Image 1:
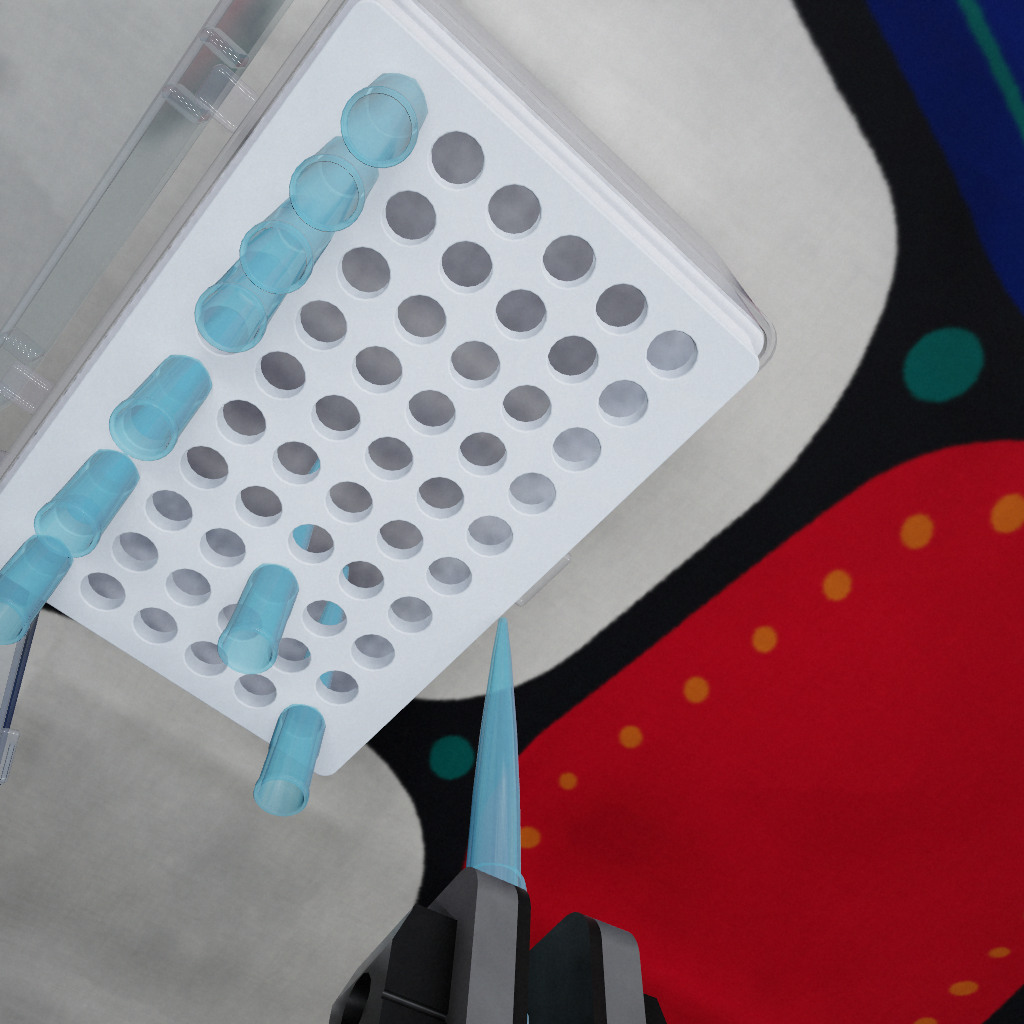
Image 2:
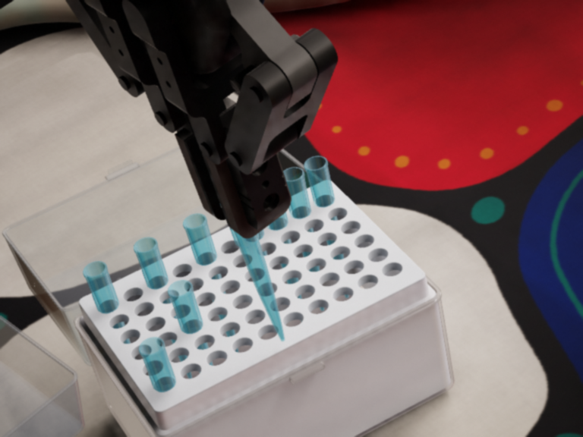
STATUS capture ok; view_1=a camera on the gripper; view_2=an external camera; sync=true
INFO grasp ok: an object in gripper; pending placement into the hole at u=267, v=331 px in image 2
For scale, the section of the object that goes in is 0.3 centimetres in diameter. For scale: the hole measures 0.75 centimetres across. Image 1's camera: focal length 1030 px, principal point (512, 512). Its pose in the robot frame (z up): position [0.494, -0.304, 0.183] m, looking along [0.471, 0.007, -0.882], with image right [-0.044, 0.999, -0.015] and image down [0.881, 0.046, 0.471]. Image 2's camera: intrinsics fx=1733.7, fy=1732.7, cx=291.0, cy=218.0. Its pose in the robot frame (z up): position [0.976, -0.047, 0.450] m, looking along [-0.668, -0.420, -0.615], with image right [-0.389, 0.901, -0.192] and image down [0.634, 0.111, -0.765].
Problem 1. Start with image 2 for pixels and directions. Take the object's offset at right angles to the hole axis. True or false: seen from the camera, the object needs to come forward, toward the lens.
False

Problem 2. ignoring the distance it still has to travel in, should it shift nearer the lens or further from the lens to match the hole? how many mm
further from the lens, 10.3 mm

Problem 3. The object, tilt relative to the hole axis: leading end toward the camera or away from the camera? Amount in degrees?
away, 5 deg

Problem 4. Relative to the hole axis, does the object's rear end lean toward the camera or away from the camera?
toward

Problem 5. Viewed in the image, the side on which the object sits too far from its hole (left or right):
Right

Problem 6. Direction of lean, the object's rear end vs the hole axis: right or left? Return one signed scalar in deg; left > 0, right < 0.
3

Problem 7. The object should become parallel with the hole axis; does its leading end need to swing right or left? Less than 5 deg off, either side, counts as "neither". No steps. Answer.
neither

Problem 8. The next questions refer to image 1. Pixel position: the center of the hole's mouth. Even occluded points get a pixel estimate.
(448, 577)

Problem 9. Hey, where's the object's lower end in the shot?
(502, 620)

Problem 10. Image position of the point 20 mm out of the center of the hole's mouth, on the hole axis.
(439, 646)

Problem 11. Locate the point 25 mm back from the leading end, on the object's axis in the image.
(498, 728)

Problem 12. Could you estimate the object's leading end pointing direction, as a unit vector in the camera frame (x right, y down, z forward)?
[0.02, -0.55, 0.83]

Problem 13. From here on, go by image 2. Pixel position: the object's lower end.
(282, 340)

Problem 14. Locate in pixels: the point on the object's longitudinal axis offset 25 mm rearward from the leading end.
(266, 292)

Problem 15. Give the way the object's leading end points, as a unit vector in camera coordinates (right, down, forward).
[0.23, 0.70, 0.68]

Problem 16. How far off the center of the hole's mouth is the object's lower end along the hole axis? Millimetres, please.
3.5 mm

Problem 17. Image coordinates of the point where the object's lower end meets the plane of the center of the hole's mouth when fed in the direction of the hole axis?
(284, 347)

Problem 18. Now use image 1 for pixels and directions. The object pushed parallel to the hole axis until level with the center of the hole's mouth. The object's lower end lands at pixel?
(503, 609)

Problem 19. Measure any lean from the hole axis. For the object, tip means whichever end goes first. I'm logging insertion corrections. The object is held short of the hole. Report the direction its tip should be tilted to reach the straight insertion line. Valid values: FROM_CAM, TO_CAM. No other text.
FROM_CAM
